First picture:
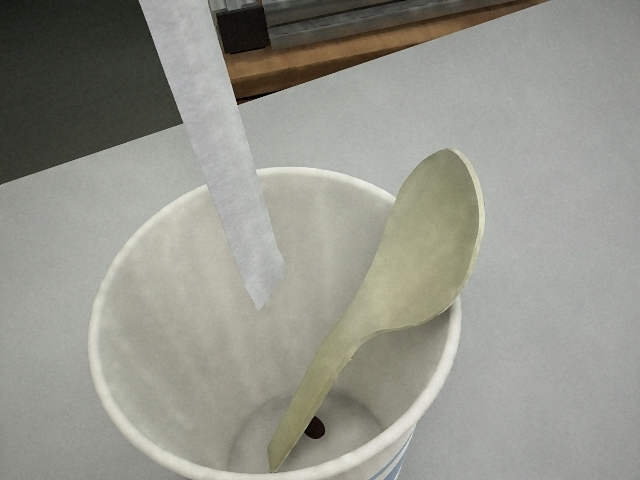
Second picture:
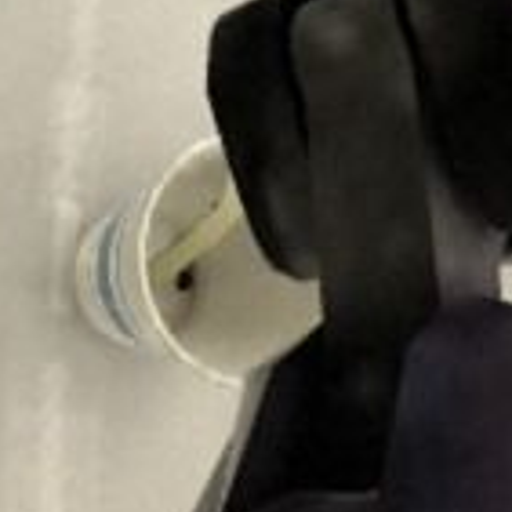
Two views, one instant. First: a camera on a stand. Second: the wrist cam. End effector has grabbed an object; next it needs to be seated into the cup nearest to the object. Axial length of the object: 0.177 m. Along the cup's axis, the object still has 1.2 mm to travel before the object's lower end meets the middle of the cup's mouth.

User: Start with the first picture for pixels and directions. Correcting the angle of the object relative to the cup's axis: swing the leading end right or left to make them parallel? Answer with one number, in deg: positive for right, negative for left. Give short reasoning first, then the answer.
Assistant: Leading end at [272, 291]
50 mm back along its center line: [223, 139]
If it were straight, that would be at [238, 135]
The difference has a component of 15.1 px left
At about 5.55 px/mm, that's 15.1 / 5.55 = 2.7 mm
Its rear end leans asin(2.7 / 50) = 3° that way, so its leading end points right
So: -3
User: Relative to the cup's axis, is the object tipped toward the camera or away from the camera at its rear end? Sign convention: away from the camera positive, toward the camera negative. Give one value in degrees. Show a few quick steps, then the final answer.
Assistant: Leading end at [272, 291]
50 mm back along its center line: [223, 139]
If it were straight, that would be at [238, 135]
The difference has a component of 1.6 px toward the camera
At about 3.69 px/mm, that's 1.6 / 3.69 = 0.4 mm
Its rear end leans asin(0.4 / 50) = 0° that way
So: 0
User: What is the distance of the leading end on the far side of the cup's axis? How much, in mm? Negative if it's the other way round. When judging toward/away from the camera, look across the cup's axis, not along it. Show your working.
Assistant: The first picture: leading end at [272, 291], cup at [271, 299]
The second picture: leading end at [257, 255], cup at [258, 258]
Let g be the gap along the axis, d the offset away from the first picture's camera, and s the offset to the right in the first picture
s ≈ 0.6 mm
In the first picture it looks 1.7 mm out along the axis: 0.57 g + 0.82 d = 1.7
In the second picture it looks -0.1 mm out along the axis: 0.52 g - 0.78 d + 0.34 s = -0.1
Solving: g = 1.2 mm, d = 1.2 mm
So: 1.2
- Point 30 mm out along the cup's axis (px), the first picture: [252, 217]
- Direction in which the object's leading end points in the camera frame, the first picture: [0.12, 0.61, 0.78]
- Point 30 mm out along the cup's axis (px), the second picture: [307, 251]
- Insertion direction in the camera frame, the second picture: [-0.56, 0.15, 0.81]
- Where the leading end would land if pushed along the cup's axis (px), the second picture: [255, 256]
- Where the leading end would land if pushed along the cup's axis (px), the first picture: [273, 294]
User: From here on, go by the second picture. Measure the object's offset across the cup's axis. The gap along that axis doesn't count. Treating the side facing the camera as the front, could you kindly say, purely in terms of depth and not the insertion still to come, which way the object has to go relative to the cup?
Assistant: Toward the back
